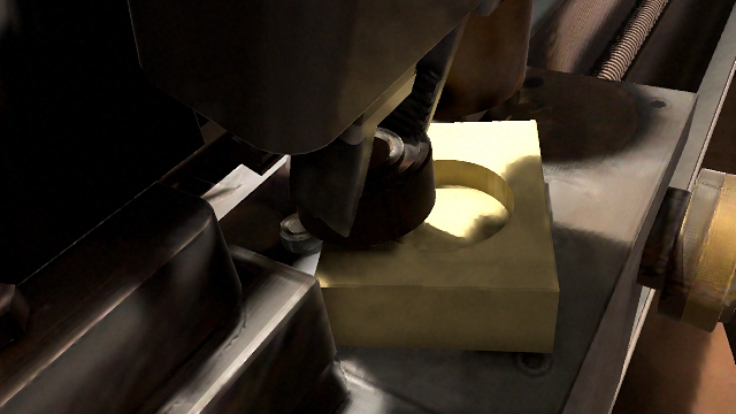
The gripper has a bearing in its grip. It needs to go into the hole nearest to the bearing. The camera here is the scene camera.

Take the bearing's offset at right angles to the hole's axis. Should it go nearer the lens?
No
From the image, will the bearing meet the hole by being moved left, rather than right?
No
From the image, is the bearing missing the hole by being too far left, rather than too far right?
Yes
